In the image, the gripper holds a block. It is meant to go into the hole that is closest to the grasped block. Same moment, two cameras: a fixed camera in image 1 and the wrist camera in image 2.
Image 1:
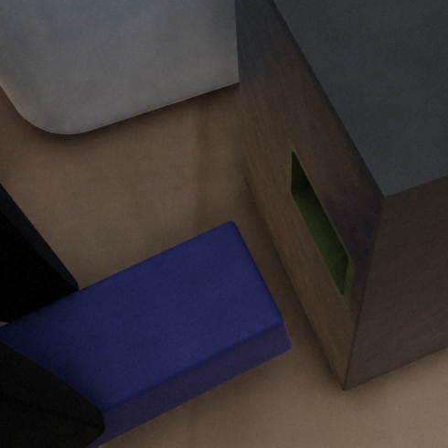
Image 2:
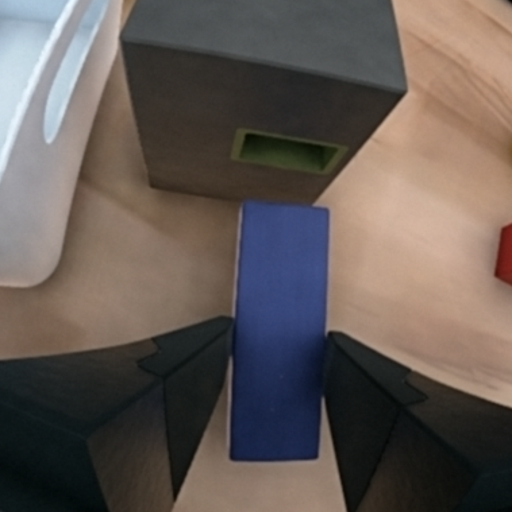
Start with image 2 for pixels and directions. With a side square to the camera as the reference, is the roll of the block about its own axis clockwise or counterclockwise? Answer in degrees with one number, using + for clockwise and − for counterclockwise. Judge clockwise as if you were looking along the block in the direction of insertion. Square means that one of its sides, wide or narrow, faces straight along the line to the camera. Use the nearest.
9
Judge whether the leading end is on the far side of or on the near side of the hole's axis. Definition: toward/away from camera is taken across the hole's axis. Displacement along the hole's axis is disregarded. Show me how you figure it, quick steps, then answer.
Image 2: leading end at (283, 208), hole at (287, 153)
Image 1: leading end at (263, 283), hole at (317, 223)
Let g be the gap along the axis, d the offset away from image 2's camera, and s the offset to the right in image 2
s ≈ -0.1 mm
In image 2 it looks 16.4 mm out along the axis: 0.88 g + 0.47 d = 16.4
In image 1 it looks 7.7 mm across the axis (down is positive): 0.64 d + 0.77 s = 7.7
Solving: g = 12.1 mm, d = 12.2 mm
Answer: Far side
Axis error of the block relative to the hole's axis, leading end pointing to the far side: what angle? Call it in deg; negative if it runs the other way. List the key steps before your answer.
If it were straight, the block would be seen about 70° from end-on
It's seen about 78° from end-on
Its rear end leans 78 - 70 = 8° to the far side, so its leading end points to the near side
Answer: -8
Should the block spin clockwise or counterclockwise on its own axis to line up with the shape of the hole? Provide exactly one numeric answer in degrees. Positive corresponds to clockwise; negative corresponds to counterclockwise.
3
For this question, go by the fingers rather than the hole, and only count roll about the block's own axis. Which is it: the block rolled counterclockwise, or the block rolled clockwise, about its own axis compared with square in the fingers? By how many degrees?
9° clockwise
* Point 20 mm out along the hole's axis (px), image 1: (218, 258)
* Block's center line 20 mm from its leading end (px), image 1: (170, 328)
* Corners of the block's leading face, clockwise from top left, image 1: (232, 216), (284, 319), (295, 349), (245, 251)
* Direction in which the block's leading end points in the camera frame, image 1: [0.89, -0.42, 0.20]
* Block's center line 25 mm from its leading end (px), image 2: (279, 291)
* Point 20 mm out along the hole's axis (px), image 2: (282, 220)
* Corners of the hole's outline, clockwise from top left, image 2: (245, 132), (339, 148), (322, 171), (238, 158)
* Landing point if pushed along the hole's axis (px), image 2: (285, 171)
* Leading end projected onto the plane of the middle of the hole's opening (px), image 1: (319, 262)
